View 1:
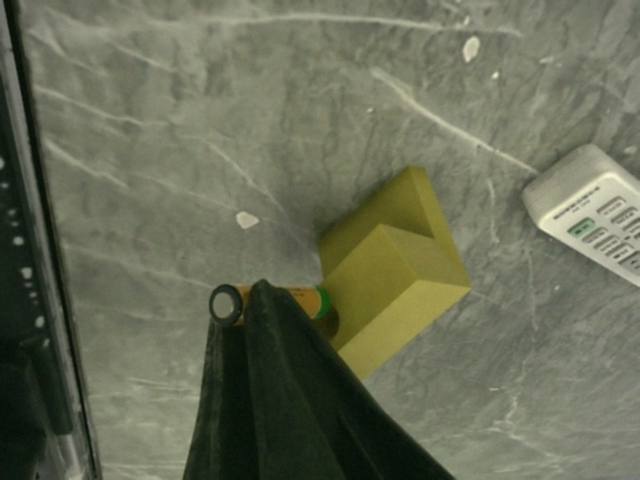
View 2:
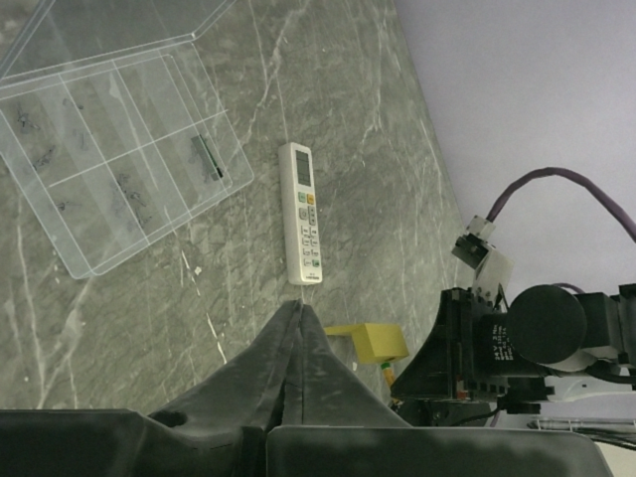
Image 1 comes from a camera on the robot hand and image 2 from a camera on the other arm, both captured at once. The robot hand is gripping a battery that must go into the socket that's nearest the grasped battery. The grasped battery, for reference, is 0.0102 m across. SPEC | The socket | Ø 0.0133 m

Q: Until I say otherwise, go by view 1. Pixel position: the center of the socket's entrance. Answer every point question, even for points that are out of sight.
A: (322, 321)
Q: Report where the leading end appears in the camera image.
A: (318, 301)
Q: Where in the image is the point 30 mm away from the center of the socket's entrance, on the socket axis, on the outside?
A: (252, 319)
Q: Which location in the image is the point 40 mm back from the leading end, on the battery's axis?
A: (234, 304)
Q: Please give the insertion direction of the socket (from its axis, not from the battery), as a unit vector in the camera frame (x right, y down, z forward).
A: [0.64, 0.14, 0.76]
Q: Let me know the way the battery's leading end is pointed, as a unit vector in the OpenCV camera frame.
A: [0.52, 0.08, 0.85]
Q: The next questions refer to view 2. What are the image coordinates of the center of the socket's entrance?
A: (389, 359)
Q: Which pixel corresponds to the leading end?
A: (384, 363)
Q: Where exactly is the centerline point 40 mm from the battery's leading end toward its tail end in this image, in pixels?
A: (398, 399)
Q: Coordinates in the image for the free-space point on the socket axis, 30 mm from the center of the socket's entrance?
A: (398, 387)
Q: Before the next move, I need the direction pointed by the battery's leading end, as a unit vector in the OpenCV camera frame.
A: [-0.28, -0.77, 0.57]
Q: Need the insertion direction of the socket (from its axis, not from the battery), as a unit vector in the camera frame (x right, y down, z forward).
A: [-0.25, -0.86, 0.44]
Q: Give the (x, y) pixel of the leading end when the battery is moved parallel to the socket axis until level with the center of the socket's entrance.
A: (383, 361)
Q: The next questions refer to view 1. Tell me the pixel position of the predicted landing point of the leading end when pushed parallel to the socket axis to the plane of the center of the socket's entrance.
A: (323, 301)
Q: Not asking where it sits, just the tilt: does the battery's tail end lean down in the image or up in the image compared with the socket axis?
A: down
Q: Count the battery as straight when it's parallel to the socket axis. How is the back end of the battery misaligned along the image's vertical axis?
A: Tilted down
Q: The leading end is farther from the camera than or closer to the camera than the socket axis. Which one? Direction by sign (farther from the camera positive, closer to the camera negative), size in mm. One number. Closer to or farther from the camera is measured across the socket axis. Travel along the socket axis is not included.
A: 0.1
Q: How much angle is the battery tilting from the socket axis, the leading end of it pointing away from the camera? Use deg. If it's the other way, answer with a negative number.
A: 9
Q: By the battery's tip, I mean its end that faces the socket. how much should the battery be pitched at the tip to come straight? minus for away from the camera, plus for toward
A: +9°
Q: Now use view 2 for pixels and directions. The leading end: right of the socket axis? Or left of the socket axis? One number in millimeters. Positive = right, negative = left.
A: -6.3
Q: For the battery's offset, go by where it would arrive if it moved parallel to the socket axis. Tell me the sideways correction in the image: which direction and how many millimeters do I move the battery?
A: Right, 6.3 mm
